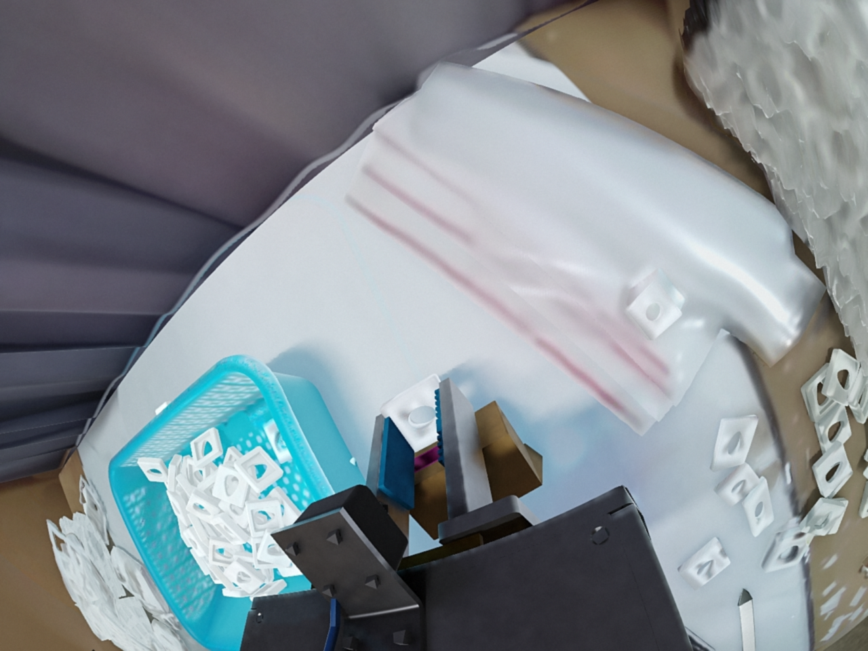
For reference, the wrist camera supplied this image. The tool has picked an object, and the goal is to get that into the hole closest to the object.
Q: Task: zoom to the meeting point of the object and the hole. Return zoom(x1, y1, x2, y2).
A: zoom(400, 370, 540, 510)
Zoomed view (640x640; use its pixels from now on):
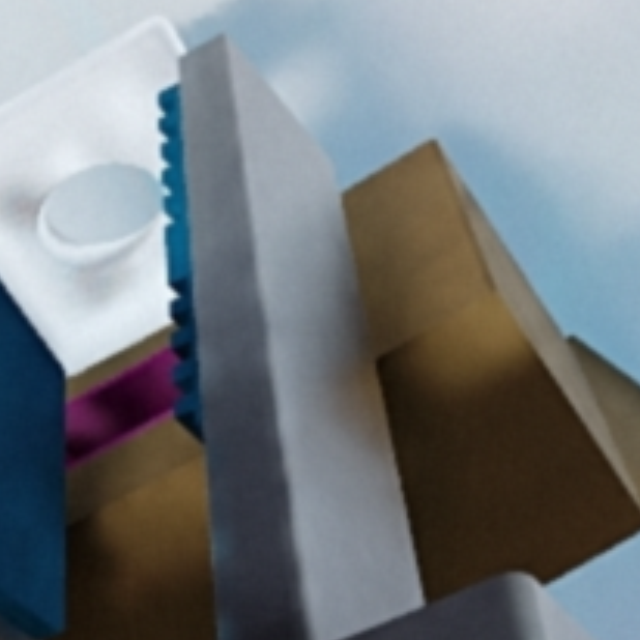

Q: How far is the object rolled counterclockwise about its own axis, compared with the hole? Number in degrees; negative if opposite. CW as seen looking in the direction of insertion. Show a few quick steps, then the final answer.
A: Across its leading end, its midline runs from (65, 369) to (294, 246)
Matched to the hole, that would run from (65, 372) to (294, 243)
So it's rolled about 3° clockwise
So: -3

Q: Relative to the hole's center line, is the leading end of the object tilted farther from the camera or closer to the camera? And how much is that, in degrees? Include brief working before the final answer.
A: If it were straight, the object would be seen about 66° from end-on
It's seen about 70° from end-on
Its back end leans 70 - 66 = 4° farther from the camera, so its leading end points closer to the camera
So: Closer, 4°

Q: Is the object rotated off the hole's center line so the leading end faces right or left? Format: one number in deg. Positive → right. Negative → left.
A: -1

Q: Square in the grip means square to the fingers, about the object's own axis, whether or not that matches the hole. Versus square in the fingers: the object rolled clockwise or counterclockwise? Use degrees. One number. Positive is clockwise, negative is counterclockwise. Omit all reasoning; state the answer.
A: -5

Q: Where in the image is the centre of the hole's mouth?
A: (178, 375)

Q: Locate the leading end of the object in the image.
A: (177, 309)

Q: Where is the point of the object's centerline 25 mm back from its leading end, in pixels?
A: (52, 129)

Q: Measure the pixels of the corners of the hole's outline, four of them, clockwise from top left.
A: (41, 421), (318, 266), (329, 320), (35, 481)

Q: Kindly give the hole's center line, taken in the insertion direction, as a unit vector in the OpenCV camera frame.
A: [0.55, 0.82, 0.17]

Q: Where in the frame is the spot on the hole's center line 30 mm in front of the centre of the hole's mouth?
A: (24, 170)

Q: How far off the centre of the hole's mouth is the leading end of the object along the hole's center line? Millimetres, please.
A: 6.3 mm

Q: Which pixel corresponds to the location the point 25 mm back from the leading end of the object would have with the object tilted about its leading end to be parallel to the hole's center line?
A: (50, 136)

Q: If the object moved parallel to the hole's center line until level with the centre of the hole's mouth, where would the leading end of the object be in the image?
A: (208, 350)

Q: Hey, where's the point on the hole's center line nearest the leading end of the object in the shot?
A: (147, 334)
